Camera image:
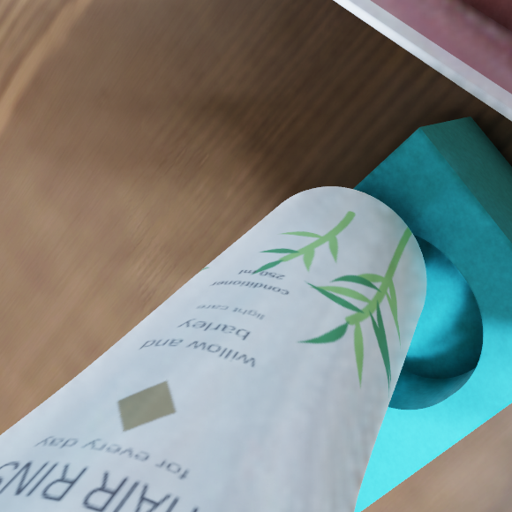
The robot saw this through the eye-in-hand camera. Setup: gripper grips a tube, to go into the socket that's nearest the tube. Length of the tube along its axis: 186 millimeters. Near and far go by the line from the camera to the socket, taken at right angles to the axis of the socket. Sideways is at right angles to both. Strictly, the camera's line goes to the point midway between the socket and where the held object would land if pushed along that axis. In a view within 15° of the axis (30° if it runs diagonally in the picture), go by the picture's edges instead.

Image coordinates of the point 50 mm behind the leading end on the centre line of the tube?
(267, 364)

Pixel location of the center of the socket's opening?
(393, 319)

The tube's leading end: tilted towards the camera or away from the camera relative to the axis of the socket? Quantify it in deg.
away, 4°

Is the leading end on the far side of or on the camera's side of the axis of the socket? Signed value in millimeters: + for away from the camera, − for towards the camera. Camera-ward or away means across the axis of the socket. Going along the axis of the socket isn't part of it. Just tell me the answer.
1.4

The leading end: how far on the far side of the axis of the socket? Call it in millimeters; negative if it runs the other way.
1.4

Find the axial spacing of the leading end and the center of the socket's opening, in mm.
9.5 mm

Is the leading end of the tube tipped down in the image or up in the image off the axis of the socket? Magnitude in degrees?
up, 12°

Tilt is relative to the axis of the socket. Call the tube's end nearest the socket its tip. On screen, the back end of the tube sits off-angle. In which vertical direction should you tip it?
Up

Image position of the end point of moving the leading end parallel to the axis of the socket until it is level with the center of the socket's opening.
(356, 262)

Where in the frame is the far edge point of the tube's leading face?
(275, 313)

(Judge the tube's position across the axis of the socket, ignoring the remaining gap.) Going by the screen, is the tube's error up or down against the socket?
The error is up on the screen.

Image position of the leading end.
(340, 270)
